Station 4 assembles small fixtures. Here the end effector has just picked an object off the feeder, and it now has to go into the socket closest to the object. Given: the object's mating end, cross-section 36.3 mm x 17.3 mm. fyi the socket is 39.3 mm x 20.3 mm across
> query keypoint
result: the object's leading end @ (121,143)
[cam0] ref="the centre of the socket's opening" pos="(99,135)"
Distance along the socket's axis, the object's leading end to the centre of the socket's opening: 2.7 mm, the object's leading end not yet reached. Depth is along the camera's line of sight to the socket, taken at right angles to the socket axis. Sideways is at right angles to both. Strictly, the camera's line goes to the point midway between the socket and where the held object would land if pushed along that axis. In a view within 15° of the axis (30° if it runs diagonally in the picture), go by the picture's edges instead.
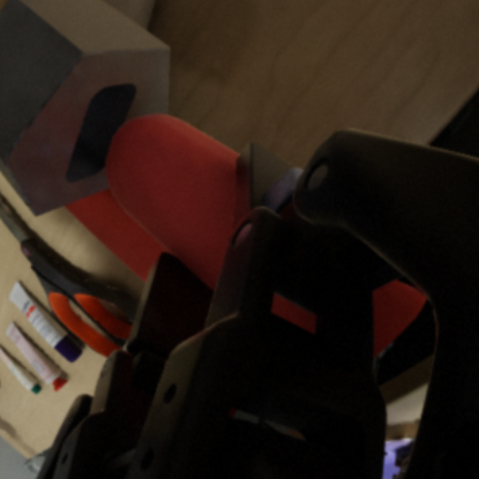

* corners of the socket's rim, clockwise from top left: (94,88), (141,81), (104,171), (62,186)
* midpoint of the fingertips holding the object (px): (226,223)
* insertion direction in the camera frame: [-0.70, -0.62, 0.35]
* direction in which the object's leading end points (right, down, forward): [-0.74, -0.54, 0.39]
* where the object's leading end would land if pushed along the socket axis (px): (116,138)
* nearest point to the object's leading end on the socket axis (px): (105,140)
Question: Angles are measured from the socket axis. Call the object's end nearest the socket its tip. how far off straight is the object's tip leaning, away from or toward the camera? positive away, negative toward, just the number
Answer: +3°
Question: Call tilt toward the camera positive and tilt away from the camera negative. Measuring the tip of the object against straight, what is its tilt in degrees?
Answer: -3°
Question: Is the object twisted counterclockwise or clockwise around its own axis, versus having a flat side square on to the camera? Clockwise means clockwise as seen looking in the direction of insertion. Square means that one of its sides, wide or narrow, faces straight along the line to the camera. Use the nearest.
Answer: counterclockwise
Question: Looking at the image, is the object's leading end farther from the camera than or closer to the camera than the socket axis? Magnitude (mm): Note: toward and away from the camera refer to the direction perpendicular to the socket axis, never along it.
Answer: 10.0 mm farther
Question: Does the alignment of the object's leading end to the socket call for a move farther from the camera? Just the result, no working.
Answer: no
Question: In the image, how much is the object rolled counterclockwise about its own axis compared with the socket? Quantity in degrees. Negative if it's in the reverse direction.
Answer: -1
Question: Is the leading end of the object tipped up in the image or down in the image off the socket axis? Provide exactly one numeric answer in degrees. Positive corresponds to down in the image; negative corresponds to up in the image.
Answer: +5
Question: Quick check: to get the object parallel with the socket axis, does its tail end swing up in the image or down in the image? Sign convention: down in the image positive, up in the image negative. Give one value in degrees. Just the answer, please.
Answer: +5
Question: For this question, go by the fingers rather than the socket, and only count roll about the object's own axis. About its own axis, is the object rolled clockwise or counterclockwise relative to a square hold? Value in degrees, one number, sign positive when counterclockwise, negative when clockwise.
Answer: +7
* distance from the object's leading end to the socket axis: 10.4 mm
